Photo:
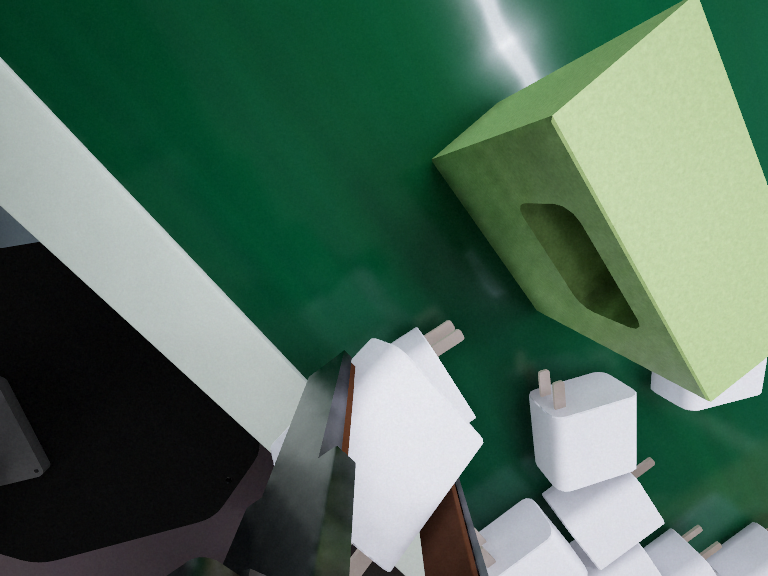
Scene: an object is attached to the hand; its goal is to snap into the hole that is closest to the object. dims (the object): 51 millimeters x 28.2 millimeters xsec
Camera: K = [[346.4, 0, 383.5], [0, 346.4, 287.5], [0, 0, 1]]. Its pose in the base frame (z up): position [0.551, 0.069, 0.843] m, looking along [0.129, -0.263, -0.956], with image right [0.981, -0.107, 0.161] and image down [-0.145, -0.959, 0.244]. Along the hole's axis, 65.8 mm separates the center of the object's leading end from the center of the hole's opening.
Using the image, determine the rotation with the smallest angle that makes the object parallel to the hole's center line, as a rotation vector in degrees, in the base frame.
[11, -16, 0]

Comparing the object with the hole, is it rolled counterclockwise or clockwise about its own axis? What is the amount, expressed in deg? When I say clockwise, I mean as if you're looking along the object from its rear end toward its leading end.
counterclockwise, 1°

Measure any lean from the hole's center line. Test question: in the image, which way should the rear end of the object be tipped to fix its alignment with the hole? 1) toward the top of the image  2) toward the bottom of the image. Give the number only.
1

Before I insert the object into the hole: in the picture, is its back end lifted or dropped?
Dropped

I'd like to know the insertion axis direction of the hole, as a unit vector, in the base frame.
[0.84, 0.55, 0.00]

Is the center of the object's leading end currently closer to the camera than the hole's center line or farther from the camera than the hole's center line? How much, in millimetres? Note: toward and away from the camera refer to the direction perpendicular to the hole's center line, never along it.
farther, 7.6 mm

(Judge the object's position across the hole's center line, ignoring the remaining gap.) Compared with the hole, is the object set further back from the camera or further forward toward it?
Further back

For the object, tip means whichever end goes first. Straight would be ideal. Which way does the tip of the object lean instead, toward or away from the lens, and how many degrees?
Away from the lens, 17°

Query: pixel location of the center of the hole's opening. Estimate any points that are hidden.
(576, 265)

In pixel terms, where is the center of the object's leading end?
(426, 388)

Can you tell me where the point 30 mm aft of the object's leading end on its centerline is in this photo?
(370, 456)

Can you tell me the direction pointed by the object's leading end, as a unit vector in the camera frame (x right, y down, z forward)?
[0.67, -0.68, 0.29]

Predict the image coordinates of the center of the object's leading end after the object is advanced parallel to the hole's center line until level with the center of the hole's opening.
(569, 270)
